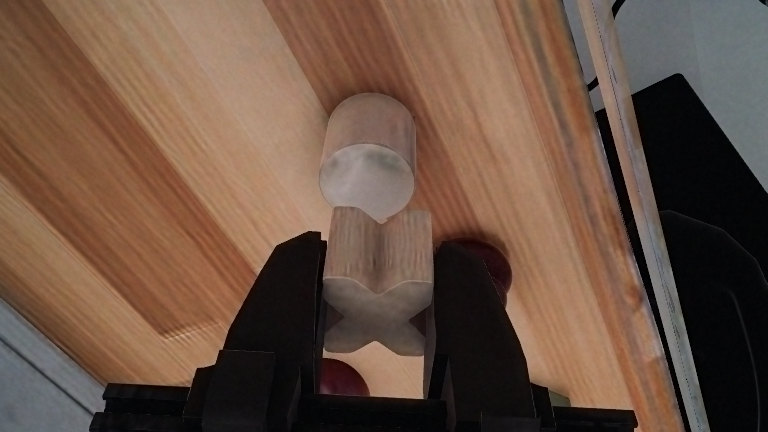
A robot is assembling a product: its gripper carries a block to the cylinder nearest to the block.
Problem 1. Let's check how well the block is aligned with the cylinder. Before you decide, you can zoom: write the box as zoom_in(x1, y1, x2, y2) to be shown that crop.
zoom_in(250, 90, 540, 380)
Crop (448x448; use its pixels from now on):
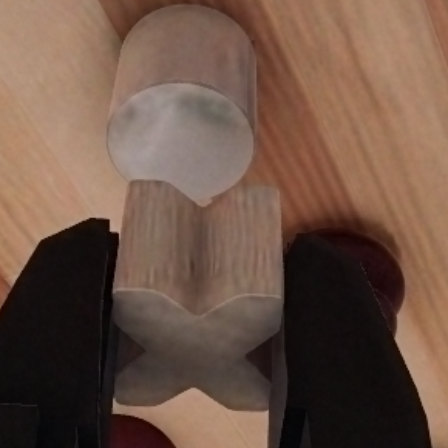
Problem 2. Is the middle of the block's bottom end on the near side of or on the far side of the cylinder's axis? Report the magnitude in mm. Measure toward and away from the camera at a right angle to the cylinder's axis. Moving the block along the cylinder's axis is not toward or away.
4.3 mm to the near side
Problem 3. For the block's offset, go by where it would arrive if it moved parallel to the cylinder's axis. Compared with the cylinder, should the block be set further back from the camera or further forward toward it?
Further back
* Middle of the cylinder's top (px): (180, 145)
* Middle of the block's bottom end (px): (200, 241)
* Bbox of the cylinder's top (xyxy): [104, 80, 257, 204]
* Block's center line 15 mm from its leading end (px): (197, 307)
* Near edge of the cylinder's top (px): (184, 80)
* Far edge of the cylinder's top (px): (176, 204)
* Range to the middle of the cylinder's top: 18.9 cm
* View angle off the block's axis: 42°
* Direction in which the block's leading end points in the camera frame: [0.03, -0.63, 0.77]
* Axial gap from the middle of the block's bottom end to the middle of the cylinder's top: 31.8 mm
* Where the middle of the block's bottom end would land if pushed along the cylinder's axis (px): (207, 128)
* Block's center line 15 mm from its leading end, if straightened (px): (196, 307)
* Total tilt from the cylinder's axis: 1°
